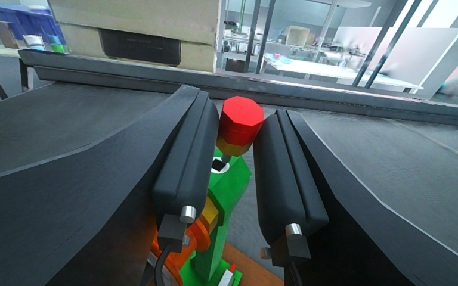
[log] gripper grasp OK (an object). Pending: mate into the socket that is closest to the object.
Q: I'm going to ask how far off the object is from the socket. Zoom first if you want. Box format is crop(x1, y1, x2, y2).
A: crop(170, 80, 270, 180)
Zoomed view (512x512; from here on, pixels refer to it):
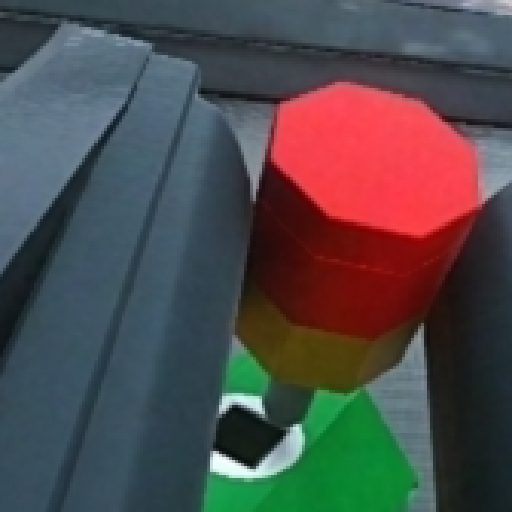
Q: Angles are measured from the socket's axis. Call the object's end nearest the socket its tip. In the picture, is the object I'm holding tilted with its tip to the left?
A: Yes
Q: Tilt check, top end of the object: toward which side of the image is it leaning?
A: Right
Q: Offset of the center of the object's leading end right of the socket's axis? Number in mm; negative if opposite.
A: 3.8
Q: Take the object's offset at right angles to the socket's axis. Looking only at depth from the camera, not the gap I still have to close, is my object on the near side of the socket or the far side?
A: It's on the far side.
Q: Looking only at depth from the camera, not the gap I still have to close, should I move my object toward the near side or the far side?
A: Toward the near side.
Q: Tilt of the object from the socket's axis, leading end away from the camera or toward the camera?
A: Away
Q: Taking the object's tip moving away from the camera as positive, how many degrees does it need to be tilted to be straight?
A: -16.0°
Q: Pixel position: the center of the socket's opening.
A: (243, 434)
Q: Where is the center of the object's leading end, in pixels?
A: (281, 414)
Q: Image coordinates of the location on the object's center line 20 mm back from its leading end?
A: (325, 297)
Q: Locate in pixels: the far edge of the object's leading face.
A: (284, 397)
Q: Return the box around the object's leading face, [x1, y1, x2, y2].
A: [260, 396, 302, 433]
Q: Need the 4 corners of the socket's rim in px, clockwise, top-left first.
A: (199, 438), (235, 405), (286, 430), (252, 466)
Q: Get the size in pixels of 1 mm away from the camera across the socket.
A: 6.4
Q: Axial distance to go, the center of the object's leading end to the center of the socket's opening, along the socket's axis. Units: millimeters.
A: 1.6 mm
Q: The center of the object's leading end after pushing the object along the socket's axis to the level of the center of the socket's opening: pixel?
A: (280, 425)
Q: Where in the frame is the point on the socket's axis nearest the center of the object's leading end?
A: (244, 423)
